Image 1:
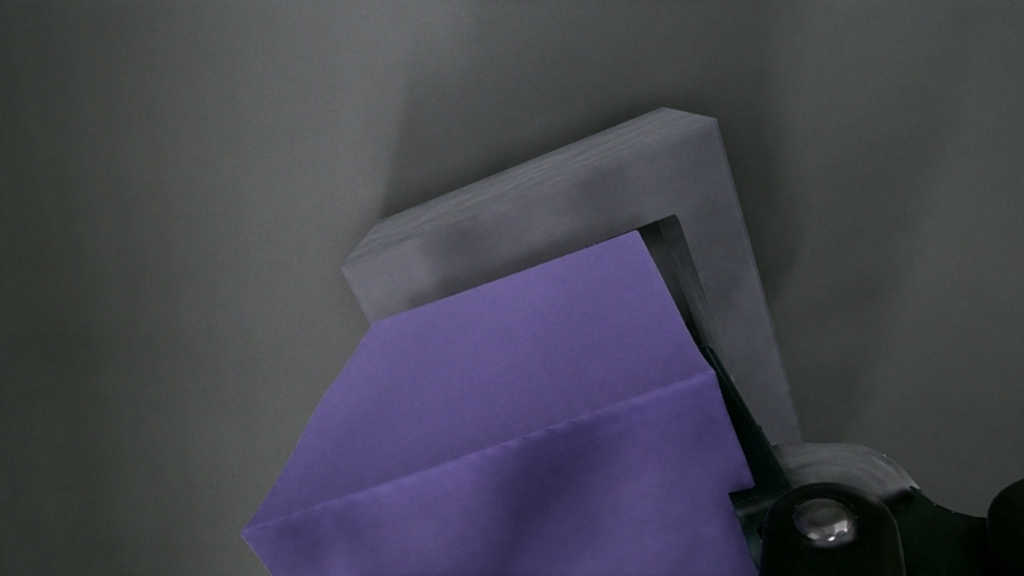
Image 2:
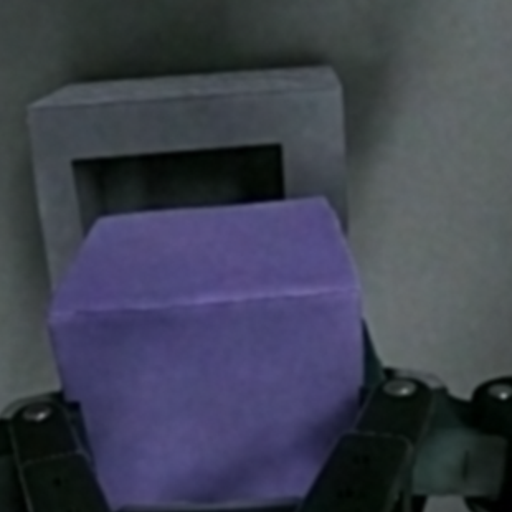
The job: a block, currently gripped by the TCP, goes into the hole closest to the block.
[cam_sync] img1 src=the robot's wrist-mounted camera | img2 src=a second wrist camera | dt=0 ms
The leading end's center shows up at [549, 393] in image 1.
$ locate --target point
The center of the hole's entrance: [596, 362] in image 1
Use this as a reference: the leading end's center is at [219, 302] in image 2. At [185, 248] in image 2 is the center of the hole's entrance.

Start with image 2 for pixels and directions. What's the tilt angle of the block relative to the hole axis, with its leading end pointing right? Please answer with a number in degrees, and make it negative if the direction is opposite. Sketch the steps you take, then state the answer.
Leading end at [219, 302]
50 mm back along its center line: [219, 402]
If it were straight, that would be at [200, 398]
The difference has a component of 19.3 px right
At about 4.58 px/mm, that's 19.3 / 4.58 = 4.2 mm
Its back end leans asin(4.2 / 50) = 5° that way, so its leading end points left
Answer: -5
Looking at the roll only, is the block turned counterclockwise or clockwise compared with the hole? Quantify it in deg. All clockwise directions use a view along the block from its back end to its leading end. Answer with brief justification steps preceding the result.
Across its leading end, its midline runs from [111, 309] to [327, 293]
Matched to the hole, that would run from [111, 309] to [327, 293]
So it's rolled about 0°
Answer: 0°
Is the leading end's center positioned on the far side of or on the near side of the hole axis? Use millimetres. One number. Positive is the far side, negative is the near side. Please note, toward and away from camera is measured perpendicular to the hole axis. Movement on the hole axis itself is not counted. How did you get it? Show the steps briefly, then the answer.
Image 2: leading end at [219, 302], hole at [185, 248]
Image 1: leading end at [549, 393], hole at [596, 362]
Let g be the gap along the axis, d the offset away from image 2's camera, and s the offset to the right in image 2
s ≈ 13.7 mm
In image 2 it looks 11.4 mm out along the axis: 0.38 g + 0.92 d - 0.07 s = 11.4
In image 1 it looks 3.4 mm out along the axis: 0.46 g - 0.85 d - 0.25 s = 3.4
Solving: g = 22.5 mm, d = 4.1 mm
Answer: 4.1
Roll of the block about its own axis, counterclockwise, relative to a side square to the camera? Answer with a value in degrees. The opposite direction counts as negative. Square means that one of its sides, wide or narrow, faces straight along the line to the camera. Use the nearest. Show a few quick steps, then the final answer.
Across its leading end, its midline runs from [111, 309] to [327, 293]
Square to the camera, that would run from [110, 301] to [327, 301]
So it's rolled about 5° counterclockwise
Answer: 5
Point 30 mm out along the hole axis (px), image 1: [617, 424]
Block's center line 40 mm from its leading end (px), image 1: [547, 517]
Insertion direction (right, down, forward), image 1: [-0.02, -0.33, 0.94]
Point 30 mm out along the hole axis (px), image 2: [171, 288]
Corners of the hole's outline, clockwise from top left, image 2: [70, 155], [281, 143], [292, 330], [97, 336]
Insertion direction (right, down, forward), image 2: [0.07, -0.19, 0.98]
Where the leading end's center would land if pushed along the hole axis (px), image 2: [225, 271]
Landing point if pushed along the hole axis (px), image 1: [543, 350]
